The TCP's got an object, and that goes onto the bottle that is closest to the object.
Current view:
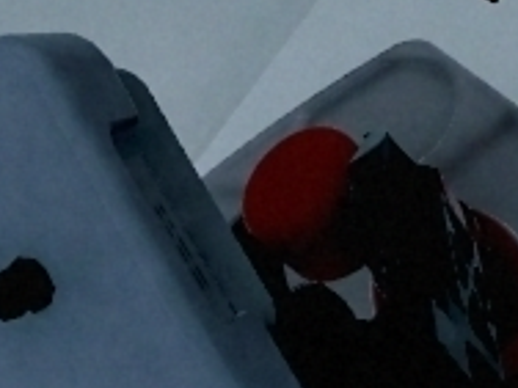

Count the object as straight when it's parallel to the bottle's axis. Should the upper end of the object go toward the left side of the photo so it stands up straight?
No
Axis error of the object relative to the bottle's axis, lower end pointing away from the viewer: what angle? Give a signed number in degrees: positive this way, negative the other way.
+2
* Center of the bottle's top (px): (397, 201)
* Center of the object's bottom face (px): (342, 224)
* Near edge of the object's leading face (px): (367, 265)
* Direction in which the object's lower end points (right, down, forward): [0.60, 0.61, 0.52]
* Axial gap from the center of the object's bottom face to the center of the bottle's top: 4.1 mm
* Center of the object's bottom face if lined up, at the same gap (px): (390, 190)
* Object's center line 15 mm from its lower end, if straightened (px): (311, 183)
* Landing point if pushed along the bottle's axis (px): (349, 235)
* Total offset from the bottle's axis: 13.7 mm
